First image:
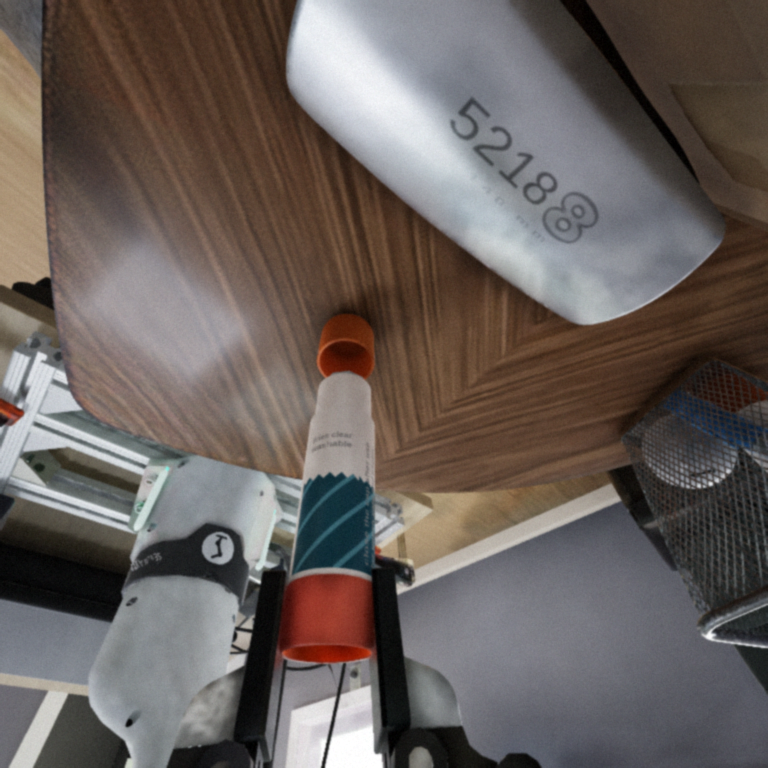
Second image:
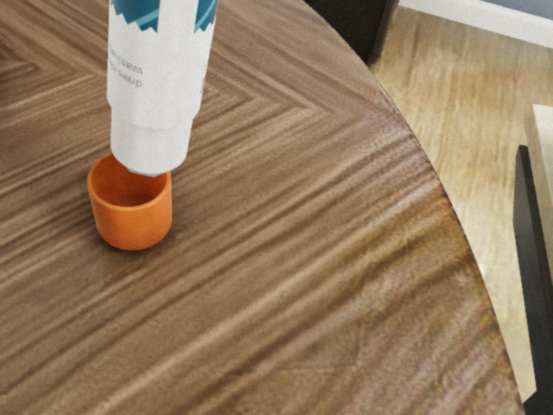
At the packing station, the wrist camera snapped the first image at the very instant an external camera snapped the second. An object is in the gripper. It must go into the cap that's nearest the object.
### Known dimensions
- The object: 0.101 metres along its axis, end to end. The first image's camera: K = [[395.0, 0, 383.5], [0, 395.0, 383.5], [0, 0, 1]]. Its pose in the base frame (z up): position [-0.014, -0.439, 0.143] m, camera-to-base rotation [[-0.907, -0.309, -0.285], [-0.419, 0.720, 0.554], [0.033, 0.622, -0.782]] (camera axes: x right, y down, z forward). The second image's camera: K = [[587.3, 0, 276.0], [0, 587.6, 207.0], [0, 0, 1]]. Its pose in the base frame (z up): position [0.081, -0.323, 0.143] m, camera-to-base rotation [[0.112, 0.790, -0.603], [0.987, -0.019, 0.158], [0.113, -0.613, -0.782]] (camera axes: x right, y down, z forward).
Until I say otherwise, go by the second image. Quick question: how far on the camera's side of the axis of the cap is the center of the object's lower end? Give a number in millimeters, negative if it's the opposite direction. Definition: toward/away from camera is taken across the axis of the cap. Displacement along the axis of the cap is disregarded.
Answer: -2
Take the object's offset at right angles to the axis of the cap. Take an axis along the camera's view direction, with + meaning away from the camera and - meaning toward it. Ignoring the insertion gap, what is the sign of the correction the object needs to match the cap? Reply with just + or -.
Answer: -
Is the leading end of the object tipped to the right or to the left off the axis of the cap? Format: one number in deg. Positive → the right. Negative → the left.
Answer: -7
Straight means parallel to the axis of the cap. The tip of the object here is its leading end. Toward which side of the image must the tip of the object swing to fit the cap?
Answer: Right
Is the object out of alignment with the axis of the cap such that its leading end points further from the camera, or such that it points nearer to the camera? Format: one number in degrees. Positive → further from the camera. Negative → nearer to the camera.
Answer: -2
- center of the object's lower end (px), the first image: (345, 385)
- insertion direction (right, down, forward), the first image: [-0.03, -0.62, 0.78]
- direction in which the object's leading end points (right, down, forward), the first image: [-0.02, -0.72, 0.69]
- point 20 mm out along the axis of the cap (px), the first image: (343, 390)
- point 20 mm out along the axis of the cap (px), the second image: (123, 133)
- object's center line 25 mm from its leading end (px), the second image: (155, 92)
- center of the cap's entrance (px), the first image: (345, 363)
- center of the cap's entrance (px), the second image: (129, 177)
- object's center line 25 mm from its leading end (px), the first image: (342, 429)
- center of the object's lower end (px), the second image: (148, 155)
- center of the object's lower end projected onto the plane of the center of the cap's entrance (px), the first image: (346, 375)
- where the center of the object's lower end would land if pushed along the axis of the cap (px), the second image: (149, 171)
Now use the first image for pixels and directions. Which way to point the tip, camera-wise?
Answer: Away from the camera.
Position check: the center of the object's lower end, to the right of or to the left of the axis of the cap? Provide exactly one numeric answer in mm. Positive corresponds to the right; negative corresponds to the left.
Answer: +1
